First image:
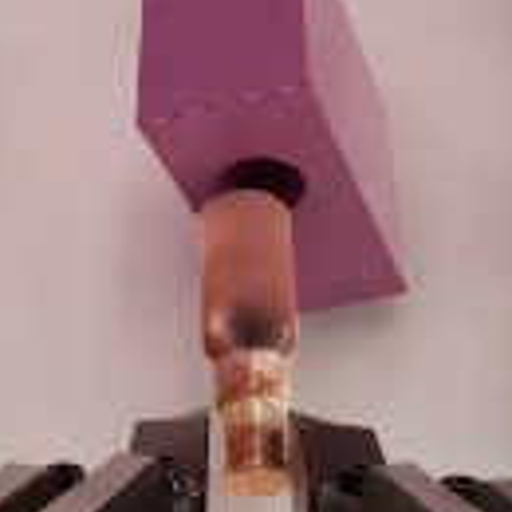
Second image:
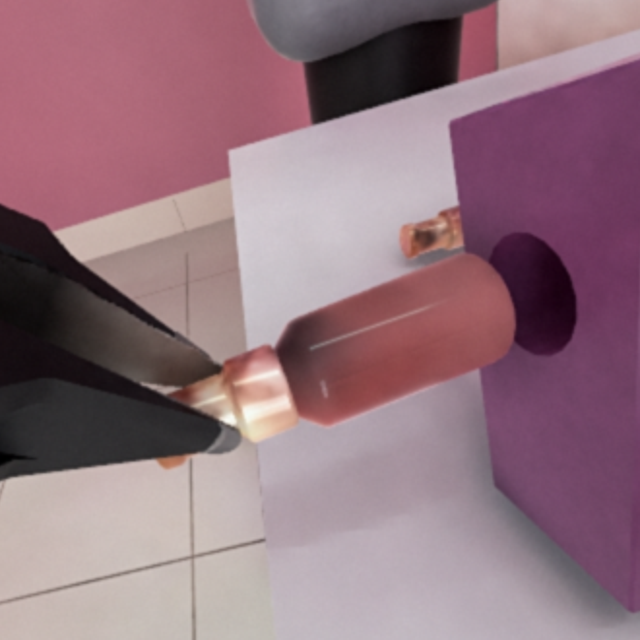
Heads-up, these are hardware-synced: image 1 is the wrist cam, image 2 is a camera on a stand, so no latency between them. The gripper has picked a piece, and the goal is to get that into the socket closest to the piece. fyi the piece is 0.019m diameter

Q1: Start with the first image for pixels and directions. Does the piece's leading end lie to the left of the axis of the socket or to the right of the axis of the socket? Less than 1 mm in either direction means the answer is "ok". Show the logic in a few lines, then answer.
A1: Leading end at (244, 212), socket at (259, 187)
Gap along the axis ≈ 5.0 mm
Pushed straight in, it lands at (243, 193)
Its miss has a component of 16.1 px left
Scale that way ≈ 4.75 px/mm
Offset = 16.1 / 4.75 = 3.4 mm
Answer: Left
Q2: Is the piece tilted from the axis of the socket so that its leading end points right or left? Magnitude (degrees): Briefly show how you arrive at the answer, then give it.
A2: Leading end at (244, 212)
50 mm back along its center line: (254, 437)
If it were straight, that would be at (248, 435)
The difference has a component of 5.7 px right
At about 5.5 px/mm, that's 5.7 / 5.5 = 1.0 mm
Its tail end leans asin(1.0 / 50) = 1° that way, so its leading end points left
Answer: Left, 1 degree
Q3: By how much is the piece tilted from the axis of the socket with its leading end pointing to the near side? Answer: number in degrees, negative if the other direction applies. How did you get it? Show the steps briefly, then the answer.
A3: Leading end at (244, 212)
50 mm back along its center line: (254, 437)
If it were straight, that would be at (248, 435)
The difference has a component of 1.9 px to the far side
At about 2.47 px/mm, that's 1.9 / 2.47 = 0.8 mm
Its tail end leans asin(0.8 / 50) = 1° that way, so its leading end points to the near side
Answer: 1
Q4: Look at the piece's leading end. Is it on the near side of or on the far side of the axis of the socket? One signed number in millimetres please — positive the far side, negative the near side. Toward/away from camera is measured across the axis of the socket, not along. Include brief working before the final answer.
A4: The first image: leading end at (244, 212), socket at (259, 187)
The second image: leading end at (482, 304), socket at (526, 295)
Let g be the gap along the axis, d the offset away from the first image's camera, and s the offset to the right in the first image
s ≈ -3.4 mm
In the first image it looks 5.0 mm out along the axis: 0.8 g + 0.6 d + 0.01 s = 5.0
In the second image it looks -1.1 mm across the axis (down is positive): 0.73 d + 0.68 s = -1.1
Solving: g = 5.0 mm, d = 1.7 mm
Answer: 1.7
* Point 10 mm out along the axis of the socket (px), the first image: (260, 226)
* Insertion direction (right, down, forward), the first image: [-0.01, -0.76, 0.65]
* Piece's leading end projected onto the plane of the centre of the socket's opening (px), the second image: (511, 294)
